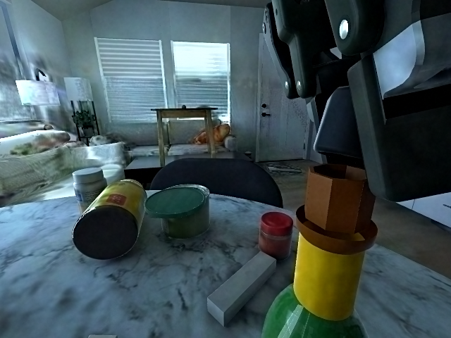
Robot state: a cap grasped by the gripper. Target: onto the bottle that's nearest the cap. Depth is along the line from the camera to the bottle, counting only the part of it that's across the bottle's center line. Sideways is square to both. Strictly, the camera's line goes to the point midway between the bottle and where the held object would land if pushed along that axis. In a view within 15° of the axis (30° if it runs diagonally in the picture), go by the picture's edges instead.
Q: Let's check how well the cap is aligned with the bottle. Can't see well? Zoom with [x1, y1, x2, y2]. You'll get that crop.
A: [250, 80, 420, 250]
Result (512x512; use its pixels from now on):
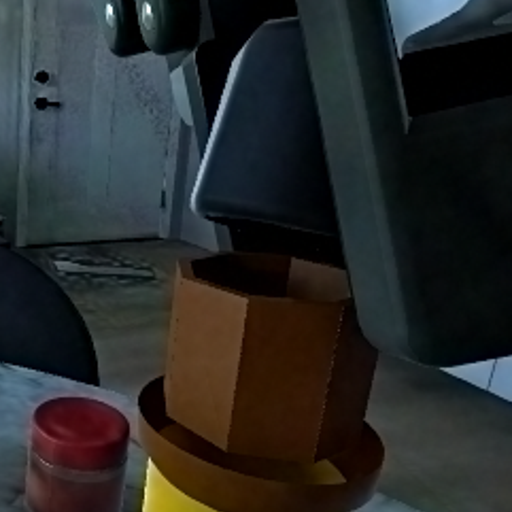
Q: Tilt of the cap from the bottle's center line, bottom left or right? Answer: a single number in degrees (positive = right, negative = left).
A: -8
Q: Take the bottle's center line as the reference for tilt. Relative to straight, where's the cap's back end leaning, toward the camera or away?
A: It's leaning away from the camera.
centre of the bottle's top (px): (274, 274)
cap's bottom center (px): (307, 240)
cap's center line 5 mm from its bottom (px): (321, 197)
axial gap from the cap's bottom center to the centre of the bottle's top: 4 mm
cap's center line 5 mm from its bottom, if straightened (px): (314, 196)
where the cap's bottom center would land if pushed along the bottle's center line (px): (301, 275)
